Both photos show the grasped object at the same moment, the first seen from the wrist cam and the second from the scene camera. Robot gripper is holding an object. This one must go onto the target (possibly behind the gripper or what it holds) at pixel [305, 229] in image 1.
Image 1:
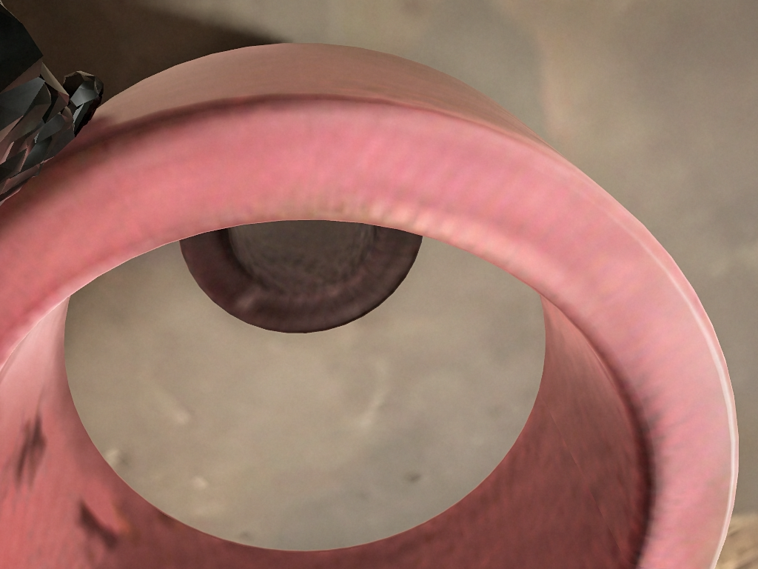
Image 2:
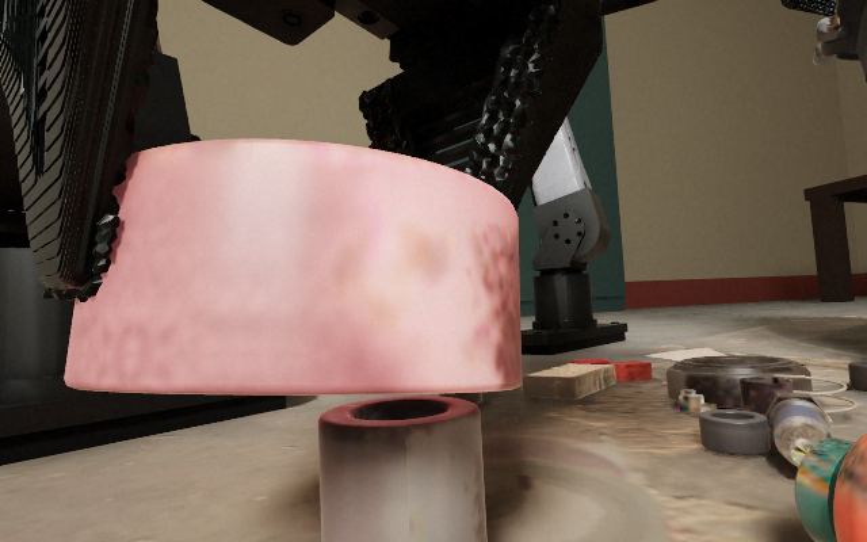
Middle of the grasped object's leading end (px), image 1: (311, 363)
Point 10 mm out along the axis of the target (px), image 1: (316, 269)
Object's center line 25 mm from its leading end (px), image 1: (311, 510)
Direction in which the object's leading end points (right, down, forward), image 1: [-0.08, -0.40, 0.91]
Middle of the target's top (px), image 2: (399, 408)
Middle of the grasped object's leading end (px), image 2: (314, 385)
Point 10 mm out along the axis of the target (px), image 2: (397, 350)
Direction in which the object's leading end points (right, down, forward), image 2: [-0.01, 0.98, -0.19]
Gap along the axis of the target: 4.9 mm
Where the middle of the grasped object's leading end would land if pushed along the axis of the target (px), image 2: (314, 414)
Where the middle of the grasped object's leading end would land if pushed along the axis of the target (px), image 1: (306, 340)
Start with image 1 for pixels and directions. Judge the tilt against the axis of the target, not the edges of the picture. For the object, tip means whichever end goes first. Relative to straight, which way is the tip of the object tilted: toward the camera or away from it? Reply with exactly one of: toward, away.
away
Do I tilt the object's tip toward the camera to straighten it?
Yes.
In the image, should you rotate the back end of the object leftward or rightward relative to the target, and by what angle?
Rightward, 5°
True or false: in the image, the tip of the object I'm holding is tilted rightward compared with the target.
True
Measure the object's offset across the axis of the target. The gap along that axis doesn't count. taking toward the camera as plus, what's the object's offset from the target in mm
-14.2 mm
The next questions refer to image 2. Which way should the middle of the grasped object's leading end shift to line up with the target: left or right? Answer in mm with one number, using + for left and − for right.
-14.4
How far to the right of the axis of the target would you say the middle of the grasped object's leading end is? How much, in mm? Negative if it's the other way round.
-14.4
